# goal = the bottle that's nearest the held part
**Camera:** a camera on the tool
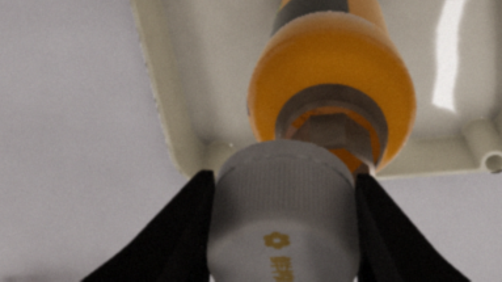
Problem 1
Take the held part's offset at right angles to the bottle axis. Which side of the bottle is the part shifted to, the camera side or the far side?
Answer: The camera side, 16.5 mm.

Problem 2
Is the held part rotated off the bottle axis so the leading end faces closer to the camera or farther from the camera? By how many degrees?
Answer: 13° closer

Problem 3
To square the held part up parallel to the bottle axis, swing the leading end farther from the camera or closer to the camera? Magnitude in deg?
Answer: 13° farther

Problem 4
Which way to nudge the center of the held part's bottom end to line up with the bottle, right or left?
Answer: Right

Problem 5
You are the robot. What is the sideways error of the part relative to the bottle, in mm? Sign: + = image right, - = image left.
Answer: -11.7 mm

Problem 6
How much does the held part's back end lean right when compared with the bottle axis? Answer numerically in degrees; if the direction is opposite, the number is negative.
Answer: 3

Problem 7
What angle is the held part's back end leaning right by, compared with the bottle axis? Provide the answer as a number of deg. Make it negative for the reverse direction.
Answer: 3
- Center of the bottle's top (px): (332, 182)
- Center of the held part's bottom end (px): (284, 187)
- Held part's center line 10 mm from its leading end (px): (283, 228)
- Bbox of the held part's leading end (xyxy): [215, 138, 354, 230]
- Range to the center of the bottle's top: 15.1 cm
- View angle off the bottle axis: 38°
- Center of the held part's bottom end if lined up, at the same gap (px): (333, 249)
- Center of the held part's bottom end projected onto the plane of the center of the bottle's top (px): (291, 128)
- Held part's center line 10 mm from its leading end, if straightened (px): (281, 220)
